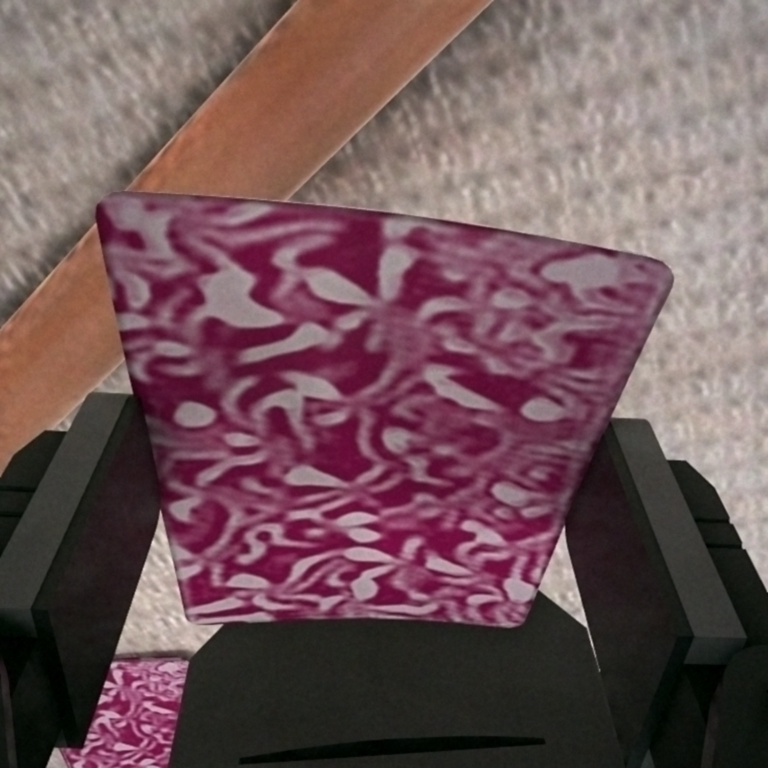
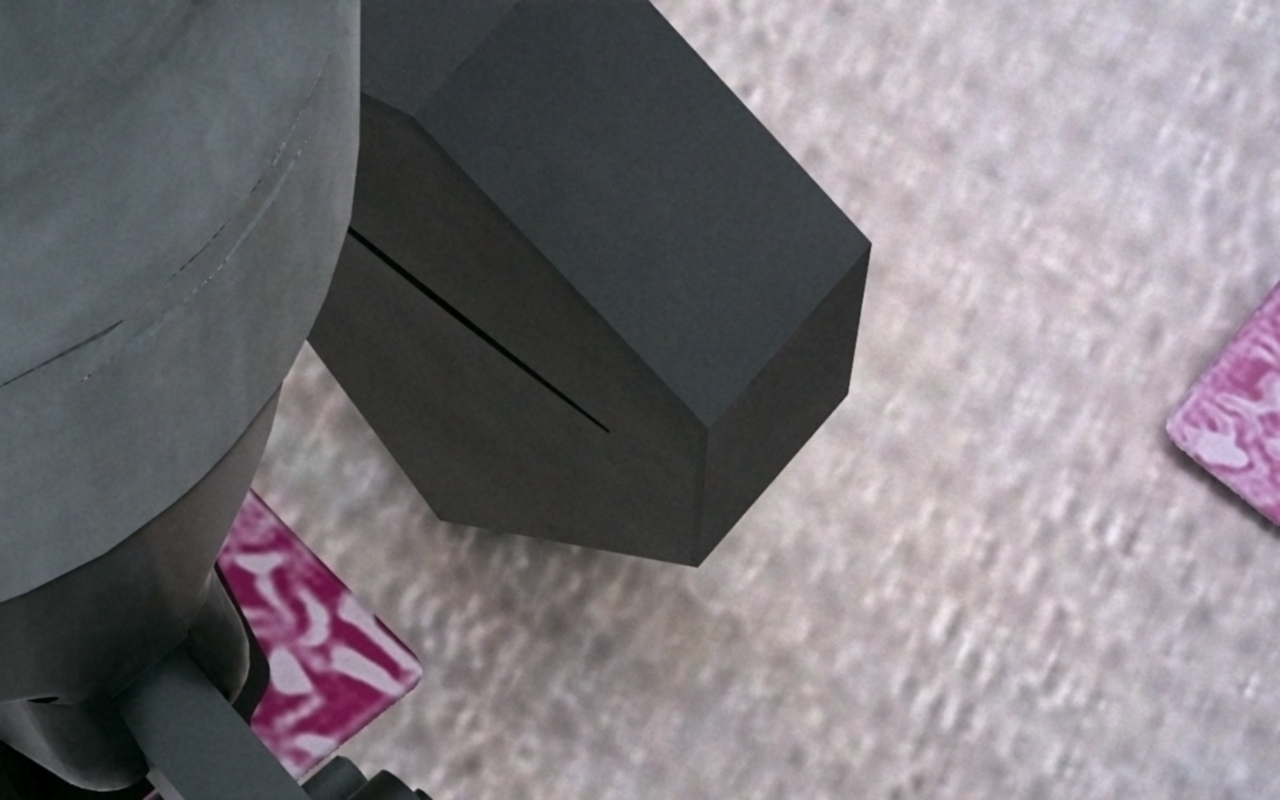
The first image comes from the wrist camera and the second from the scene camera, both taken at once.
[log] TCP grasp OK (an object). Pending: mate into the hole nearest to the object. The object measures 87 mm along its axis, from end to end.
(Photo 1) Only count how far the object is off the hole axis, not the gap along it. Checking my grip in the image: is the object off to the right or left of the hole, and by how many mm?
Left, 2.8 mm

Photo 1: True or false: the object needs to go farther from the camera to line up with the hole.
False

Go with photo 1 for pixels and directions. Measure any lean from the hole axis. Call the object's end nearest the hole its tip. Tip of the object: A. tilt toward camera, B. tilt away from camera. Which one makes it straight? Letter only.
A

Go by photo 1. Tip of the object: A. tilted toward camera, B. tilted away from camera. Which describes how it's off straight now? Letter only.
B

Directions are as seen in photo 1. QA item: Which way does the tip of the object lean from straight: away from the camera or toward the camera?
The tip leans 15° away from the camera.

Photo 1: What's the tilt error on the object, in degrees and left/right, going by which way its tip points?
5° left

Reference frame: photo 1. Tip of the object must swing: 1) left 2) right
2
